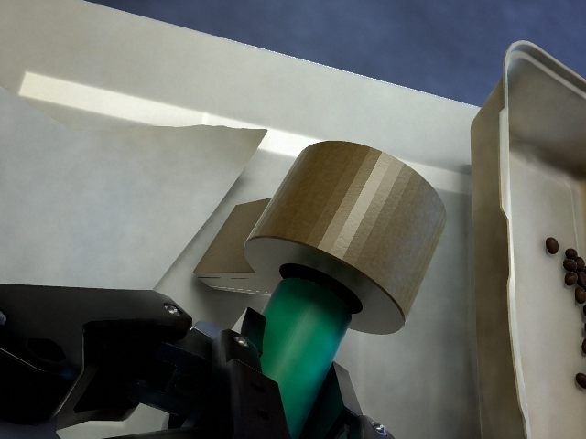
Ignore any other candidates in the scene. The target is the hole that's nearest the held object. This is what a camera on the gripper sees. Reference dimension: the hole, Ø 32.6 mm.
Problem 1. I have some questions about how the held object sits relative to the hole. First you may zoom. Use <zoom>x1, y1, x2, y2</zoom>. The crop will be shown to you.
<zoom>260, 210, 440, 390</zoom>
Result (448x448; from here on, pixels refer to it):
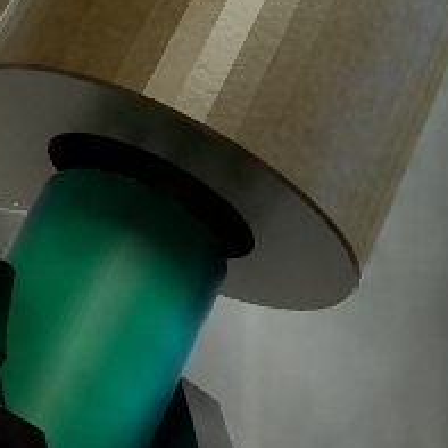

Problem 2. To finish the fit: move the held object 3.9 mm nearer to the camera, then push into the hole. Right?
No. Swing the held object's tail end 9° further from the camera, pivoting on its leading end. Then make that move, and slide it straight in.

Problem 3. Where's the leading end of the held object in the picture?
[133, 231]

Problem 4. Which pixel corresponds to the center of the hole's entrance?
[148, 197]

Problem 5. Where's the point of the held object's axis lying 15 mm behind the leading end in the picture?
[89, 319]

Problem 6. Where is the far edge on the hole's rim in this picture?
[133, 229]

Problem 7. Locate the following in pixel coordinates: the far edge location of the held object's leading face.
[113, 269]

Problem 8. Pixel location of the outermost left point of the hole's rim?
[47, 144]

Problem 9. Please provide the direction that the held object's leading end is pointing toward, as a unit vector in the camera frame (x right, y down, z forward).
[0.42, -0.72, 0.55]

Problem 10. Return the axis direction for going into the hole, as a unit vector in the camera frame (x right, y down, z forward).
[0.45, -0.79, 0.42]

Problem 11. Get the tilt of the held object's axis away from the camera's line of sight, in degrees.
63

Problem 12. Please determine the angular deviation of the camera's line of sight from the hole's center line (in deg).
71

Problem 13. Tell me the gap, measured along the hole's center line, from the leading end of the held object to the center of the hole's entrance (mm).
4.2

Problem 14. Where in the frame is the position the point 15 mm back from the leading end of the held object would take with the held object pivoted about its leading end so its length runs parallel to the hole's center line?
[86, 324]

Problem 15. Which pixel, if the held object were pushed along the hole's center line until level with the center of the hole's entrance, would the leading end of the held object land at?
[145, 206]

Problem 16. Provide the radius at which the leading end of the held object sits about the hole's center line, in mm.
3.9
